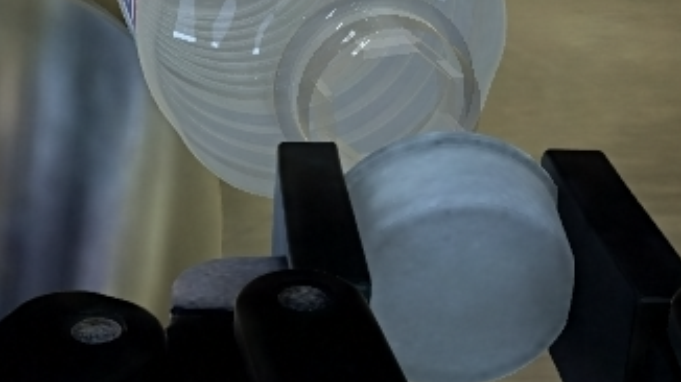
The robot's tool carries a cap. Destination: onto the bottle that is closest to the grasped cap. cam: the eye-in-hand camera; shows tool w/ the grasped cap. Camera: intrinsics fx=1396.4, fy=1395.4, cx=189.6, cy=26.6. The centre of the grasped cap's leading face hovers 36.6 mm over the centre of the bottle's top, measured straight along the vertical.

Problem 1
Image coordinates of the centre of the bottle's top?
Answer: [395, 114]
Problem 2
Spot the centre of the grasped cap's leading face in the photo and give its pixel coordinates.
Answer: [439, 234]
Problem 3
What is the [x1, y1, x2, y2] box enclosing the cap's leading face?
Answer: [317, 130, 564, 330]
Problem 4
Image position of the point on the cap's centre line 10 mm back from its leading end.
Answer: [454, 288]
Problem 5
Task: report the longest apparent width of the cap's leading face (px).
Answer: 249
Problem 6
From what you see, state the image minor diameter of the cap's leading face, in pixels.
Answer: 198
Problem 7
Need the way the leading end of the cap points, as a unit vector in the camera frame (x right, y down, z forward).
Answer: [0.00, -0.47, 0.88]
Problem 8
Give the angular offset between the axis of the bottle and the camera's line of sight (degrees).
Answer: 24.6
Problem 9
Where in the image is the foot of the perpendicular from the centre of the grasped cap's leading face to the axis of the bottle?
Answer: [482, 213]
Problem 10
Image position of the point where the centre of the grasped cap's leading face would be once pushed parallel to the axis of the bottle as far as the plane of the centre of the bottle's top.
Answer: [361, 131]
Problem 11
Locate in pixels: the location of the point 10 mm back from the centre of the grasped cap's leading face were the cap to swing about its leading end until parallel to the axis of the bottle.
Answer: [467, 270]
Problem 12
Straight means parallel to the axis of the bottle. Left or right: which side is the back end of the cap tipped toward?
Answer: Left
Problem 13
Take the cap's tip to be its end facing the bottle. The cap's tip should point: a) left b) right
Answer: a
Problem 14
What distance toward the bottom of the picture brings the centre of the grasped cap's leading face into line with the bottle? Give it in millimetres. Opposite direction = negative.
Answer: -2.3
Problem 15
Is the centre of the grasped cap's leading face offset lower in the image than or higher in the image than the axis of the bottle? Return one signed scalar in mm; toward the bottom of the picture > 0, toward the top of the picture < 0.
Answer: 2.3
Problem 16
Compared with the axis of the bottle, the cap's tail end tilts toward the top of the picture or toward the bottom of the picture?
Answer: down
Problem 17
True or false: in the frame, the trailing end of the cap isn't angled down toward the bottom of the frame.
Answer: False
